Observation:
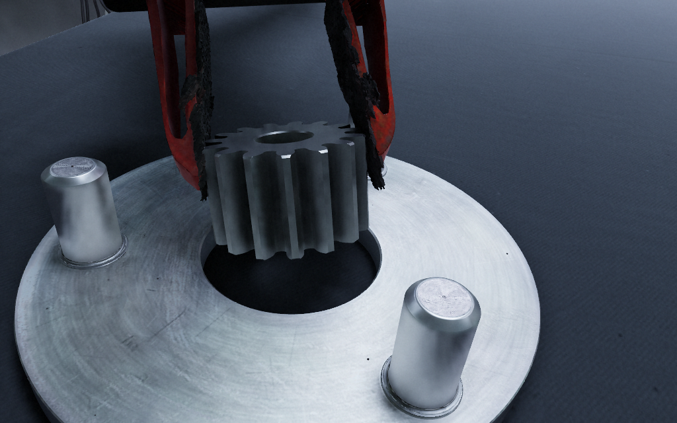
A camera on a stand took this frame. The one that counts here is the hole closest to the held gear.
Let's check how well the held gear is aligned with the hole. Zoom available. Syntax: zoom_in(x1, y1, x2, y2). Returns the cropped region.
zoom_in(130, 30, 440, 340)
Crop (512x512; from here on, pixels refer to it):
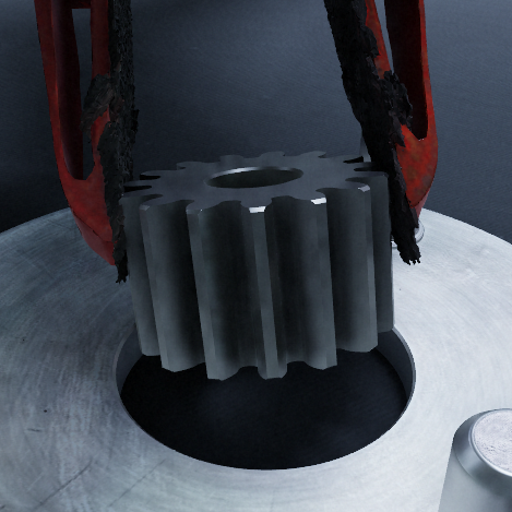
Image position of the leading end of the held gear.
[268, 325]
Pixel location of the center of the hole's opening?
[267, 360]
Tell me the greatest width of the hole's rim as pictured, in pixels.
298 px
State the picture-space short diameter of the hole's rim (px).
187 px
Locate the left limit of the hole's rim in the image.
[116, 356]
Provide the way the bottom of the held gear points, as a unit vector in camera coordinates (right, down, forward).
[0.06, 0.93, 0.35]
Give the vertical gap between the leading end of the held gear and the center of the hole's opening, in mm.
8 mm
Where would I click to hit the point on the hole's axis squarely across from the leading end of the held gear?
[268, 324]
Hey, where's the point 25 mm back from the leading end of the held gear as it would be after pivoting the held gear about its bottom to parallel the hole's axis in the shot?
[272, 191]
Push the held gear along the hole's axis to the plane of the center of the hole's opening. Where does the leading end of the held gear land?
[267, 361]
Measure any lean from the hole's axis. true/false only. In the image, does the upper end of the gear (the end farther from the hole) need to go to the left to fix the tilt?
false
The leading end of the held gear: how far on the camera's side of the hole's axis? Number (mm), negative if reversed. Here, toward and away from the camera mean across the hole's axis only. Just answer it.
0
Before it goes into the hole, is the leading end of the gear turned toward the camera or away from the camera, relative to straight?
toward
